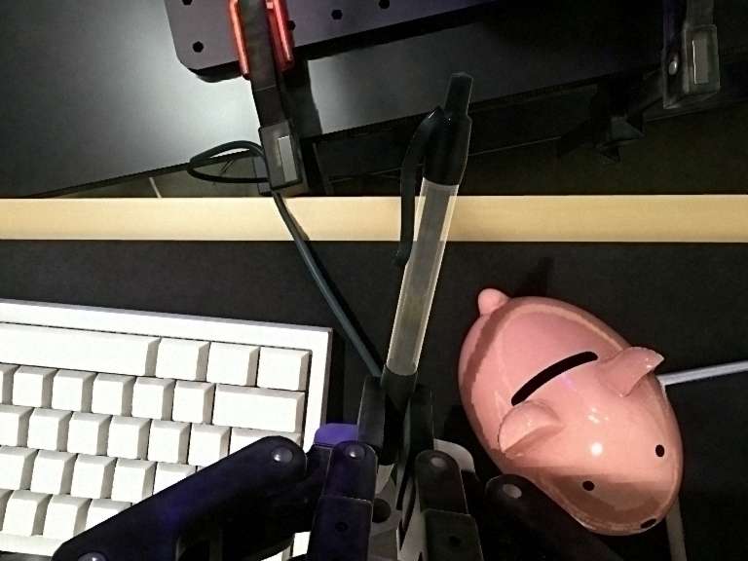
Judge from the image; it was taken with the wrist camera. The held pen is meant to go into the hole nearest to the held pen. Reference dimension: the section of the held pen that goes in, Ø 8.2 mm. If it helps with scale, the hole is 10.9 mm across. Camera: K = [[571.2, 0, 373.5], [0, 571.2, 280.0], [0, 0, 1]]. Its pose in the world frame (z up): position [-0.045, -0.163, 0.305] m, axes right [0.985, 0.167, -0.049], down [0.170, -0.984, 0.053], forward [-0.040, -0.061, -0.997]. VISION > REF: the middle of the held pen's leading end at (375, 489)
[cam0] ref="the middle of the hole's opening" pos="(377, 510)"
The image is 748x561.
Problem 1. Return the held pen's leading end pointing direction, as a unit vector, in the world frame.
[-0.01, -0.91, -0.40]

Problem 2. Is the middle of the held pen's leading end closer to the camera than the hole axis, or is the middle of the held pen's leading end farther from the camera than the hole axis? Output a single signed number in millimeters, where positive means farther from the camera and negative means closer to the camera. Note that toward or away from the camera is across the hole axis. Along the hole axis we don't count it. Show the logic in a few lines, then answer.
Leading end at (375, 489), hole at (377, 510)
Gap along the axis ≈ 25.5 mm
Pushed straight in, it lands at (372, 529)
Its miss has a component of 19.7 px closer to the camera
Scale that way ≈ 2.35 px/mm
Offset = 19.7 / 2.35 = 8.4 mm
Answer: -8.4

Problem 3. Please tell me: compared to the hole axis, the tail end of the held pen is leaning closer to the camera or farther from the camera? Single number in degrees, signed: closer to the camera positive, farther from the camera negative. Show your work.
If it were straight, the held pen would be seen about 35° from end-on
It's seen about 43° from end-on
Its tail end leans 43 - 35 = 8° farther from the camera, so its leading end points closer to the camera
Answer: -8

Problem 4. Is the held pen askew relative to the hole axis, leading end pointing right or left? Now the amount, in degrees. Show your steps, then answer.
Leading end at (375, 489)
50 mm back along its center line: (399, 378)
If it were straight, that would be at (384, 391)
The difference has a component of 13.0 px right
At about 3.19 px/mm, that's 13.0 / 3.19 = 4.1 mm
Its tail end leans asin(4.1 / 50) = 5° that way, so its leading end points left
Answer: 5 deg left

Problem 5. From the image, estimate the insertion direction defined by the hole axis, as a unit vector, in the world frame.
[0.06, -0.85, -0.53]

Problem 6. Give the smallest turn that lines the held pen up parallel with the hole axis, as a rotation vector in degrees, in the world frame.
[8, -2, 4]
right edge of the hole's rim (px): (391, 511)
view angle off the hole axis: 33 deg
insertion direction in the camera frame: [-0.05, 0.82, 0.58]
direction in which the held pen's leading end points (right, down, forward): [-0.15, 0.88, 0.46]
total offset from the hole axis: 8.5 mm
